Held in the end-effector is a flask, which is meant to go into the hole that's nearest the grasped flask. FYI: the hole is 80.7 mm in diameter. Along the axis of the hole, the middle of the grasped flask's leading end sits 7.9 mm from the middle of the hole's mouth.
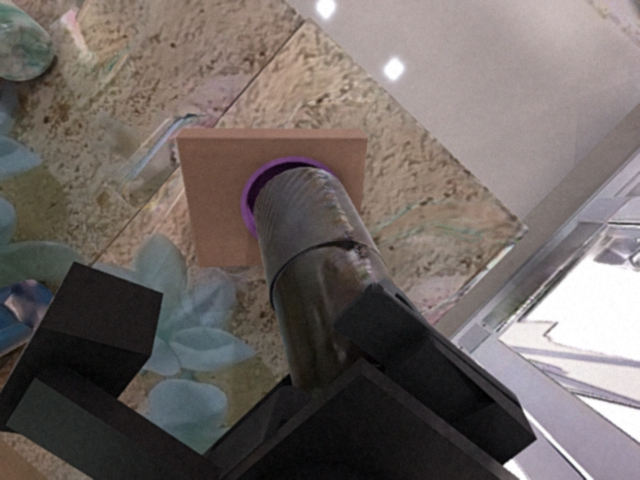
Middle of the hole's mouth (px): (294, 207)
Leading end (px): (301, 210)
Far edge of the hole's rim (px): (300, 246)
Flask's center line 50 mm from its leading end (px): (315, 246)
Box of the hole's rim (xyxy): [245, 161, 340, 247]
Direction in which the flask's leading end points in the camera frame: [-0.23, -0.59, 0.77]
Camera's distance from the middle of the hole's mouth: 31.0 cm
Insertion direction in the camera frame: [-0.12, -0.52, 0.85]
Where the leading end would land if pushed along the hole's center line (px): (301, 206)
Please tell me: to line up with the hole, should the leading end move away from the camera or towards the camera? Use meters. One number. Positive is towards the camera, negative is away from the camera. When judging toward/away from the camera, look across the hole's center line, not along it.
-0.0001
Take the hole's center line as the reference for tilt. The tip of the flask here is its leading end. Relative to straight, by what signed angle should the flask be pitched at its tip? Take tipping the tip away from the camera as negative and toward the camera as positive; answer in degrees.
-7°
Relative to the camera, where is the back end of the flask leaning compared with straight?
Away from the camera
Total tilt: 9°
